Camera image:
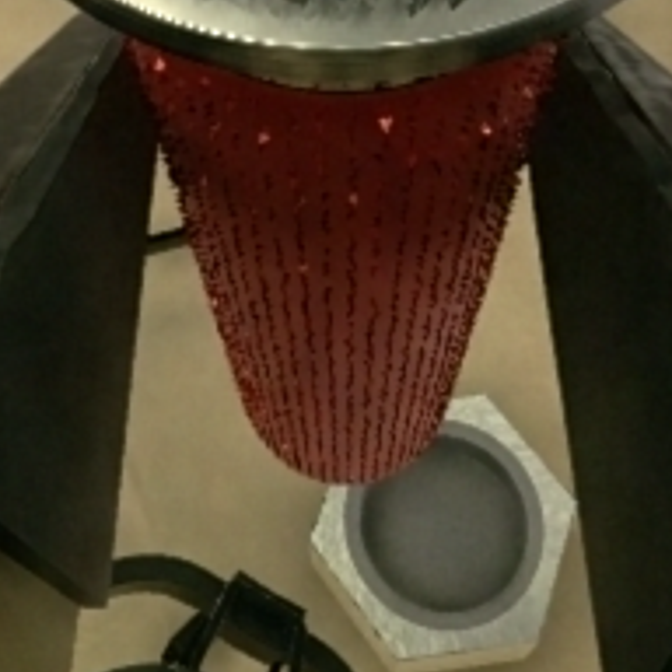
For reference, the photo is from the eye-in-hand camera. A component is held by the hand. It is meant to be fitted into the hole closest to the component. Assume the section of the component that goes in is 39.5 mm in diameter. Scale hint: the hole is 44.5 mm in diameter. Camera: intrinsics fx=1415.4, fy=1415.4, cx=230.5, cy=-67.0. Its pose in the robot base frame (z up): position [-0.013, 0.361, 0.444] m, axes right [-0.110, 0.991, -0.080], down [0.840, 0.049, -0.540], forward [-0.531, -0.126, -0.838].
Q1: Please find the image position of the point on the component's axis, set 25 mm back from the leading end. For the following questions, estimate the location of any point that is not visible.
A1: (344, 349)
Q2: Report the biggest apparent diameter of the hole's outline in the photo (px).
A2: 181
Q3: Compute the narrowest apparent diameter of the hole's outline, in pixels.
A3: 165
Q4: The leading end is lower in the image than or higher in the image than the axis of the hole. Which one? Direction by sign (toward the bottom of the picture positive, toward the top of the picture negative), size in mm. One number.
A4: -0.9
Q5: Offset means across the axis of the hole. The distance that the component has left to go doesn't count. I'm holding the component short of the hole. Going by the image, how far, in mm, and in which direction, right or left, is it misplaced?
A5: 24.5 mm, left
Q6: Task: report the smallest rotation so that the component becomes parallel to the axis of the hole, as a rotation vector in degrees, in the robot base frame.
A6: [1, -4, 0]
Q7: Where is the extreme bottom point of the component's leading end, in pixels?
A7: (348, 486)
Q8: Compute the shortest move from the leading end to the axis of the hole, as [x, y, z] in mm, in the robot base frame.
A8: [-1.8, 24.5, 0.0]
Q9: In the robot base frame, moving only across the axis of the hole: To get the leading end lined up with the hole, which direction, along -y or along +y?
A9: +y
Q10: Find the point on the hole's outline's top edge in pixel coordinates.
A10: (436, 434)
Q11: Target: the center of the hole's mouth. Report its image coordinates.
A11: (443, 521)
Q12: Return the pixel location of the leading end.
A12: (344, 379)
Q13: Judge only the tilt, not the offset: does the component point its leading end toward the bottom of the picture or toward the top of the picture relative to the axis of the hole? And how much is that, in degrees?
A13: 4° up
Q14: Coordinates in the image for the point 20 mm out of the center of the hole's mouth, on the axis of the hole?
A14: (446, 505)
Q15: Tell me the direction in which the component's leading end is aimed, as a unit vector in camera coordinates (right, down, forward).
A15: [0.07, 0.48, 0.87]
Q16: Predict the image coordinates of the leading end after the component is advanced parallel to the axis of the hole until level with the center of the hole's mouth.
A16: (350, 518)
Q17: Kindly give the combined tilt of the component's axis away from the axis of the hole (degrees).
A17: 4
